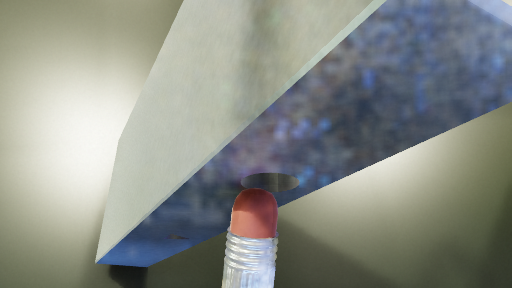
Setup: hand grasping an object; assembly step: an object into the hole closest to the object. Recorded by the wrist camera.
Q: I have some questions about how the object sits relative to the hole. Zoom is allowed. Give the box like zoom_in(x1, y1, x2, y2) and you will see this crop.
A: zoom_in(190, 118, 360, 288)
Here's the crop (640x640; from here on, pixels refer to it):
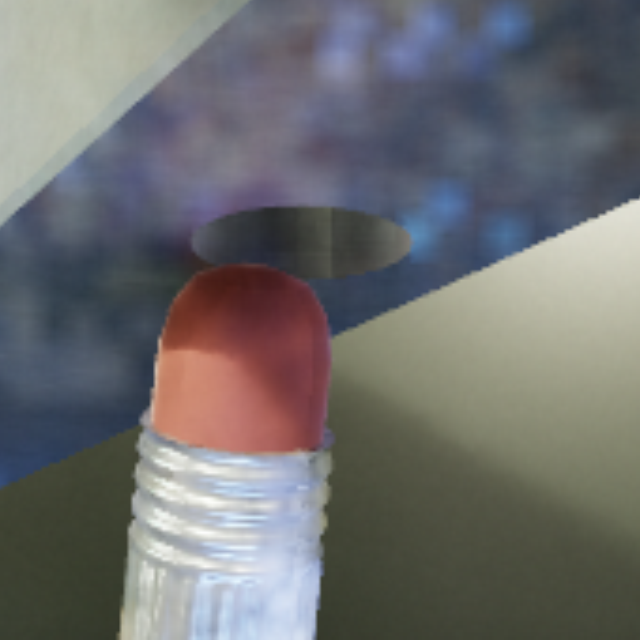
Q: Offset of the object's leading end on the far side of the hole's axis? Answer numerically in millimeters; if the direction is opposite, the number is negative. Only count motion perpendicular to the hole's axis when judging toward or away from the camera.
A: +1
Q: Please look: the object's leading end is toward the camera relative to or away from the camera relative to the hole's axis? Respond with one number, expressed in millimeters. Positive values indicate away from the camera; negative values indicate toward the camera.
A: +1
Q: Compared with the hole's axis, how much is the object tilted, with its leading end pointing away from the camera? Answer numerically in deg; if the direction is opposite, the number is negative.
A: -27
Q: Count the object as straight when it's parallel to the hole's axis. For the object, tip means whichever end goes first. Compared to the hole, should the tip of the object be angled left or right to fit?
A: Left.
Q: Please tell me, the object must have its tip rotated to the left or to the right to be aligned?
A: To the left.
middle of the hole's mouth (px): [301, 245]
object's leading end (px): [254, 267]
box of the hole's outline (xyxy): [191, 205, 412, 279]
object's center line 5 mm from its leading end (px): [240, 396]
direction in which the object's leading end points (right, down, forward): [0.10, -0.99, -0.03]
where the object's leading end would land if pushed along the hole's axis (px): [254, 249]
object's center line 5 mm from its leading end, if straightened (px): [252, 396]
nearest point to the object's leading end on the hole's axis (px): [301, 263]
